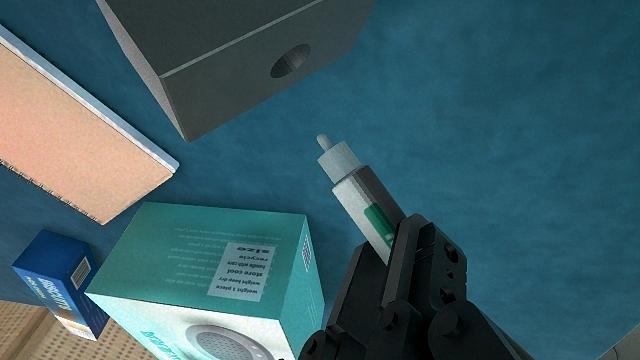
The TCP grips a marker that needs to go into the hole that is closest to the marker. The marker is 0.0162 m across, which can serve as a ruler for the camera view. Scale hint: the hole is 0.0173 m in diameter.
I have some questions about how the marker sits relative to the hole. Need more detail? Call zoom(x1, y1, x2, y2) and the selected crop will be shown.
zoom(190, 0, 490, 300)
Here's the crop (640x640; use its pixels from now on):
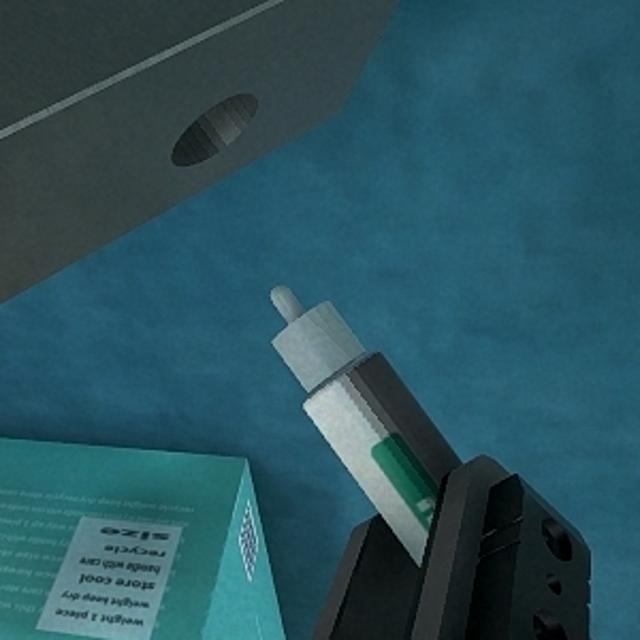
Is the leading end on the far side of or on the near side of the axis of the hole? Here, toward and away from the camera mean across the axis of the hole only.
Far side
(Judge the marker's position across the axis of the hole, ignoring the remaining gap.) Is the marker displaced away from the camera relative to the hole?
Yes
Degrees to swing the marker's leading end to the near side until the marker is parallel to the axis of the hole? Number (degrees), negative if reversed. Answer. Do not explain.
+1
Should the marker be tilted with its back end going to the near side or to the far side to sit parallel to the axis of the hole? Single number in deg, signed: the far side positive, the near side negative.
+1
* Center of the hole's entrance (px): (215, 131)
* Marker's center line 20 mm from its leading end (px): (343, 381)
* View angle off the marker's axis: 80°
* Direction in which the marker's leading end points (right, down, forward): [-0.58, -0.81, 0.07]
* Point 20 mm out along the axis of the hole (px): (286, 229)
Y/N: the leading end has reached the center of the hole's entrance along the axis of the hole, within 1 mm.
No
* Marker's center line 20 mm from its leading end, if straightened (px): (342, 381)
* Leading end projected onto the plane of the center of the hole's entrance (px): (190, 170)
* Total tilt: 1°
